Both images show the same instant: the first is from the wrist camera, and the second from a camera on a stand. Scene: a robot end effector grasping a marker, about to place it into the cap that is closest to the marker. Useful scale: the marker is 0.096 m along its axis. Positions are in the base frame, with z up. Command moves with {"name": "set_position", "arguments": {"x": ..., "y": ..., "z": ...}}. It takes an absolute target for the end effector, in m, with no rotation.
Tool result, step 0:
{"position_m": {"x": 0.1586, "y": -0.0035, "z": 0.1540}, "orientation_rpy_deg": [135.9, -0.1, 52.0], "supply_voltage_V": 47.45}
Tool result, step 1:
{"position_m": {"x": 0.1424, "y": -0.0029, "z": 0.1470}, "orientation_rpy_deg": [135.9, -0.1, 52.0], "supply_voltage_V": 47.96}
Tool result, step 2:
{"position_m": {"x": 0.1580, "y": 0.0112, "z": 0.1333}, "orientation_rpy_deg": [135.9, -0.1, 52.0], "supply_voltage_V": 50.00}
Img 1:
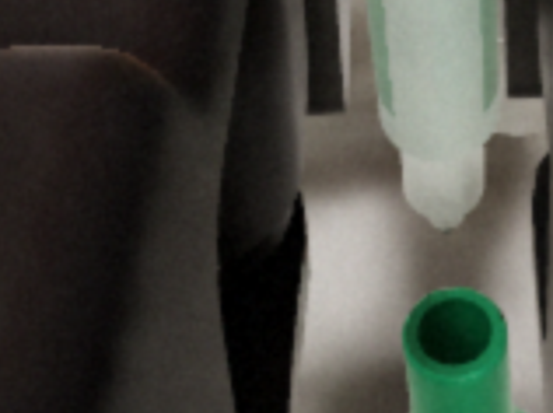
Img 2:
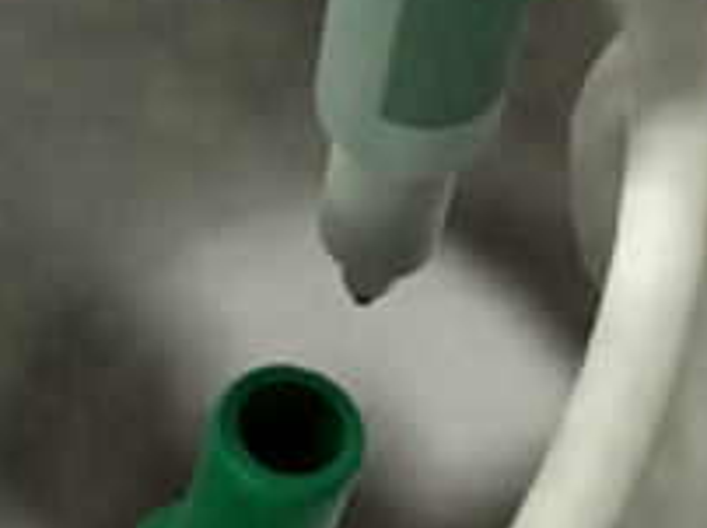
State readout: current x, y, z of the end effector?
{"x": 0.1580, "y": 0.0112, "z": 0.1333}
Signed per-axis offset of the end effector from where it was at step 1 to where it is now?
{"x": 0.0156, "y": 0.0141, "z": -0.0137}
